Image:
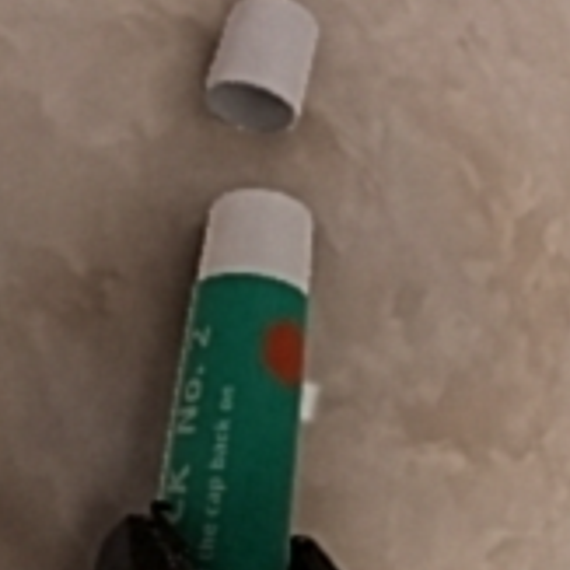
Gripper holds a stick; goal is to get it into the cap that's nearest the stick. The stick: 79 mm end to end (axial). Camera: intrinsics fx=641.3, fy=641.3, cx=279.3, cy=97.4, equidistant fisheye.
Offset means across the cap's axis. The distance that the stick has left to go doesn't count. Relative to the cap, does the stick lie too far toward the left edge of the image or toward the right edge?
It lies too far toward the right edge.

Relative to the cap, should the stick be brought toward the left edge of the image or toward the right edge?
It should be brought toward the left edge.

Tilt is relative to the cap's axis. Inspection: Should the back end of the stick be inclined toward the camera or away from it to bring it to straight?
The back end should be inclined 13° away from the camera.

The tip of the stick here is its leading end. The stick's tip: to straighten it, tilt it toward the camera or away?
Toward, by 13°.

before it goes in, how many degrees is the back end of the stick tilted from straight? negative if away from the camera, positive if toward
+13°

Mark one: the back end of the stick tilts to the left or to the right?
right

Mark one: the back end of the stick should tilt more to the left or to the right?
left

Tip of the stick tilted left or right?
Left

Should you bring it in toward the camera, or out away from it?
Out away from it

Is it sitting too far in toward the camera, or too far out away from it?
Too far in toward the camera
